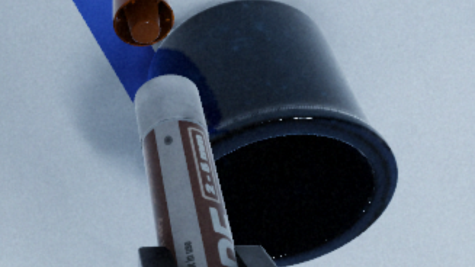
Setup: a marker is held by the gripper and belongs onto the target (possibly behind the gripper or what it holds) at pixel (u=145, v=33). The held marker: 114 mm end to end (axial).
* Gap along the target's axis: 25.4 mm
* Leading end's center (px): (166, 98)
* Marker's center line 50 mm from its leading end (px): (195, 248)
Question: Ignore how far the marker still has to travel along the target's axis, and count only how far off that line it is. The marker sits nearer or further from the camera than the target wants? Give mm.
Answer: Further, 3.9 mm.
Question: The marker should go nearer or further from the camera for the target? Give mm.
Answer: Nearer, 3.9 mm.
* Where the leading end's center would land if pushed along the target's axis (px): (155, 42)
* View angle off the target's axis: 37.5°
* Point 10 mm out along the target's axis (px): (149, 54)
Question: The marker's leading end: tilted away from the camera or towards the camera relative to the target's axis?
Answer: Towards
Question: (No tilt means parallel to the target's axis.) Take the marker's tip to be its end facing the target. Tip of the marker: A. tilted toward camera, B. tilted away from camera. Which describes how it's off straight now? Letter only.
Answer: A
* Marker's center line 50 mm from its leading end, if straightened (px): (195, 243)
